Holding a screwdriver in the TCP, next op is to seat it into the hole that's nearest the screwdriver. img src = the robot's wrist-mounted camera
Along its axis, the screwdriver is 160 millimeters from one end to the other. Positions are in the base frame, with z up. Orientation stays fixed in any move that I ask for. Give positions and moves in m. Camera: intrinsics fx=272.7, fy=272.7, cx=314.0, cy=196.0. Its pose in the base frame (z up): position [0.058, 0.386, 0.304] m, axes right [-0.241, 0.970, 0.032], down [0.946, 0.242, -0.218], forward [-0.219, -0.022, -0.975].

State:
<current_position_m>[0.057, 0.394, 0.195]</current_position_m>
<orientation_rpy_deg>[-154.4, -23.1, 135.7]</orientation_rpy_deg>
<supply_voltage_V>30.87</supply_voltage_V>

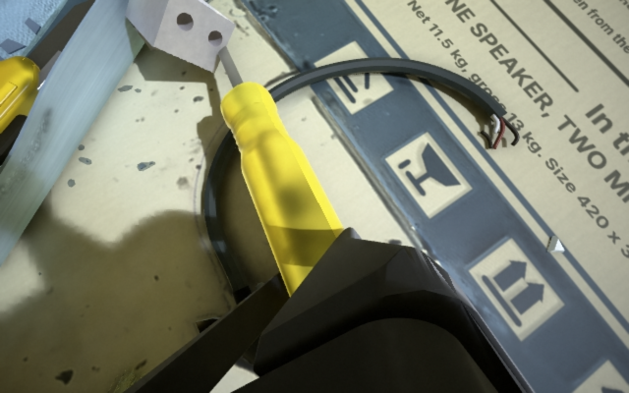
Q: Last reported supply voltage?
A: 30.87 V
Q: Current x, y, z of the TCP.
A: [0.057, 0.394, 0.195]
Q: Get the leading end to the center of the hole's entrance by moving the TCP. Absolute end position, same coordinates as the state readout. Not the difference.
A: [0.054, 0.391, 0.199]
